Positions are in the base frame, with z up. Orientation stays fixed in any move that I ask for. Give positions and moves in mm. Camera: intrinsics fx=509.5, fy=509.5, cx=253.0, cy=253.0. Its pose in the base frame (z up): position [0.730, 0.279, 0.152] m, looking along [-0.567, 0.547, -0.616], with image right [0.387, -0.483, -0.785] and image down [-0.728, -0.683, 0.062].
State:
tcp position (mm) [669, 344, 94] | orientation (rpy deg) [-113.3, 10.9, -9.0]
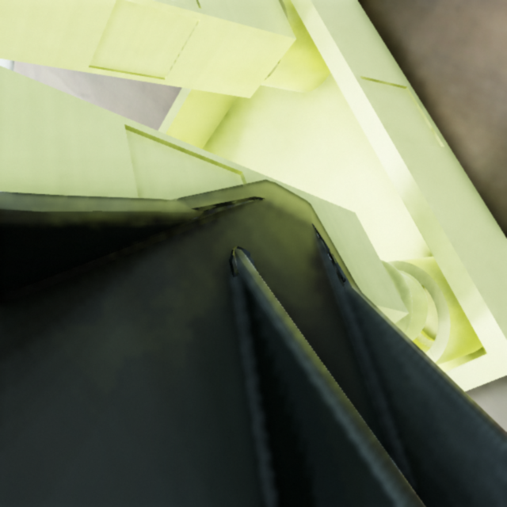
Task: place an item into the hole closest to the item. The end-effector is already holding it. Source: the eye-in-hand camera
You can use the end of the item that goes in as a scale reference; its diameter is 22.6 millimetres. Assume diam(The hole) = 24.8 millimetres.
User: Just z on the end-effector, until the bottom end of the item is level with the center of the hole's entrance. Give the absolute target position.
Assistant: [669, 344, 89]
